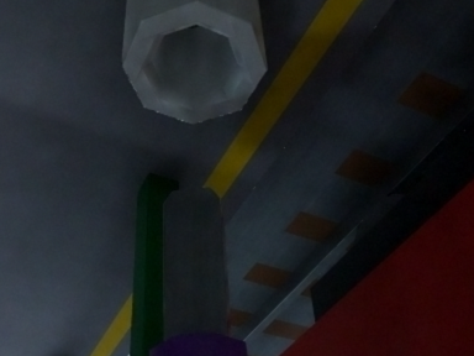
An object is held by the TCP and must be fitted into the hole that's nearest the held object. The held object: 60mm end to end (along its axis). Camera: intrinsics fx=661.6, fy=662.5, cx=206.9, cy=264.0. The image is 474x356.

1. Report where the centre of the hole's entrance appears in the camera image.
(195,68)

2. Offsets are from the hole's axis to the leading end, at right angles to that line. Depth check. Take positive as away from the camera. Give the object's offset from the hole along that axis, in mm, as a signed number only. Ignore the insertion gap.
+4.9

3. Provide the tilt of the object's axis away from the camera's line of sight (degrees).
53.5°

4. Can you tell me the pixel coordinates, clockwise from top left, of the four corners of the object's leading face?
(167,187), (214,182), (219,210), (174,215)

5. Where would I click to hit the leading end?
(194,199)

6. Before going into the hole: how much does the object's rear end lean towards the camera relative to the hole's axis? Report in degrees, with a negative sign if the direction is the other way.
-6.6

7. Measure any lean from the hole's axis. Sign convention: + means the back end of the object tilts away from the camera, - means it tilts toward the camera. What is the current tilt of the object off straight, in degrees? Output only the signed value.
+6.6

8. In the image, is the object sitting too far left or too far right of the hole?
Left

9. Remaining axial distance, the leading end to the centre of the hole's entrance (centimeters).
2.44 cm

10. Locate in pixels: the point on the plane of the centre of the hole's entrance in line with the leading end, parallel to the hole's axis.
(191,93)

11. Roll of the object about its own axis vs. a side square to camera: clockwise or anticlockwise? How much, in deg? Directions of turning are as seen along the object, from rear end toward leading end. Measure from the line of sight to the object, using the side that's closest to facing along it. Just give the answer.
Anticlockwise, 6.1°
